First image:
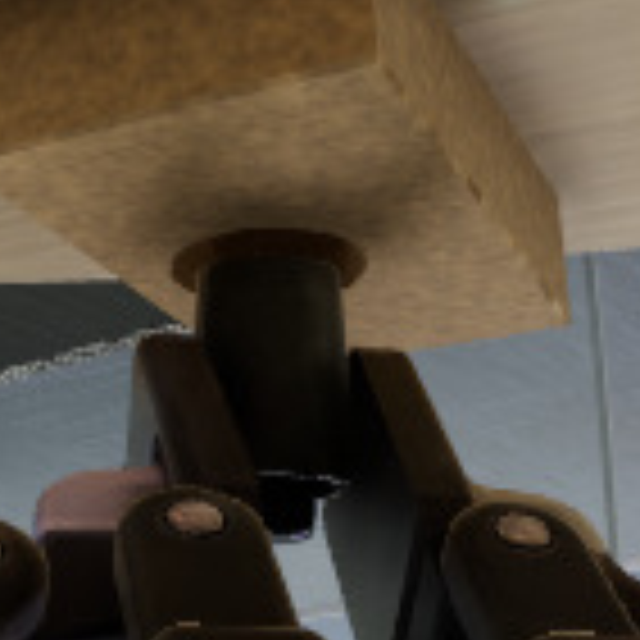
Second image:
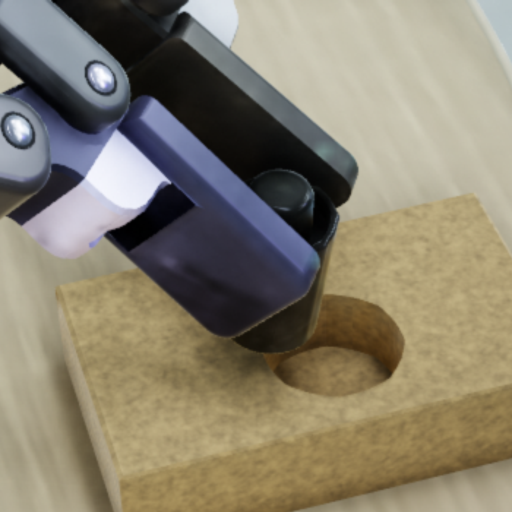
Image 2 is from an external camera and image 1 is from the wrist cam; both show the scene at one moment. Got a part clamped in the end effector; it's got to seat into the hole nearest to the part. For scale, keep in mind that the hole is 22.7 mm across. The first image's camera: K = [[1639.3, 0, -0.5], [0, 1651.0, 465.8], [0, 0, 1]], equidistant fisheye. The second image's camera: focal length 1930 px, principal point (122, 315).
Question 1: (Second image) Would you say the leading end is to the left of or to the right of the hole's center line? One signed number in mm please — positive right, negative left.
-10.3
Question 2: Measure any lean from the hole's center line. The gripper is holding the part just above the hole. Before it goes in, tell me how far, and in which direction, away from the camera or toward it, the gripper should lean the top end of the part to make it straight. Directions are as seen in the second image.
2 degrees, away from the camera
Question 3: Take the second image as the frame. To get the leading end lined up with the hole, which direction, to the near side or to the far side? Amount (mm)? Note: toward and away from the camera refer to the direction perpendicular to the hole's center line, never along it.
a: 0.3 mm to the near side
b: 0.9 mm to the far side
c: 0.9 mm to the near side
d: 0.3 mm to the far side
c
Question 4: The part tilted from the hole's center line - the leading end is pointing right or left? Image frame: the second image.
Left
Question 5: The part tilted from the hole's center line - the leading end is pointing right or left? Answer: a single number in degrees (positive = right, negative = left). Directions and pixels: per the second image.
-5
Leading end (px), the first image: (269, 275)
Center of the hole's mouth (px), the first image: (268, 268)
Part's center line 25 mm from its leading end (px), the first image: (268, 504)
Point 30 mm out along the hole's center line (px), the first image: (276, 523)
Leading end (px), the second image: (268, 318)
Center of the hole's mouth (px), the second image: (332, 344)
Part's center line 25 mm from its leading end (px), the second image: (279, 206)
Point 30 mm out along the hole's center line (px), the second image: (333, 204)
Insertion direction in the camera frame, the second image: [0.07, 0.71, 0.70]
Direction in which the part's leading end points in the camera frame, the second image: [-0.01, 0.68, 0.74]
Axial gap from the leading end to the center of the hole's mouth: 5.1 mm
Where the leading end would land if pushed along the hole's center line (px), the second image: (268, 340)
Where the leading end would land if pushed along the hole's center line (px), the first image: (267, 231)
